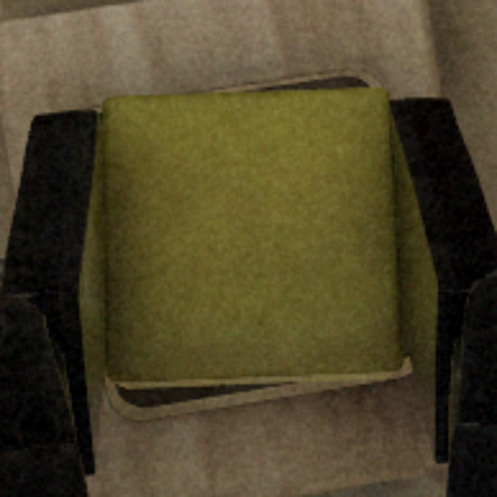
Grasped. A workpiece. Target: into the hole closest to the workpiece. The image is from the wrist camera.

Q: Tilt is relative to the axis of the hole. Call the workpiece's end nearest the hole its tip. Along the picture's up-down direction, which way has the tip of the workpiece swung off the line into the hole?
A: Downward

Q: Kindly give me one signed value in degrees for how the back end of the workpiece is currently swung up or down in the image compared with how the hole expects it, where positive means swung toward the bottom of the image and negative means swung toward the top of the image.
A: -9°

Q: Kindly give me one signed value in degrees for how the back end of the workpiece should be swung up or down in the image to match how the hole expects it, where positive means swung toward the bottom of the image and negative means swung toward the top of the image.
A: +9°

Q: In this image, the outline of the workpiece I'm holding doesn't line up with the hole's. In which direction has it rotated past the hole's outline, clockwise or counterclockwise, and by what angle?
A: Clockwise, 7°.

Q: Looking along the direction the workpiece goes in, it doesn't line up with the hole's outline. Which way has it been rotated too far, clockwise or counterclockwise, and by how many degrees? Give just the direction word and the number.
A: clockwise 7
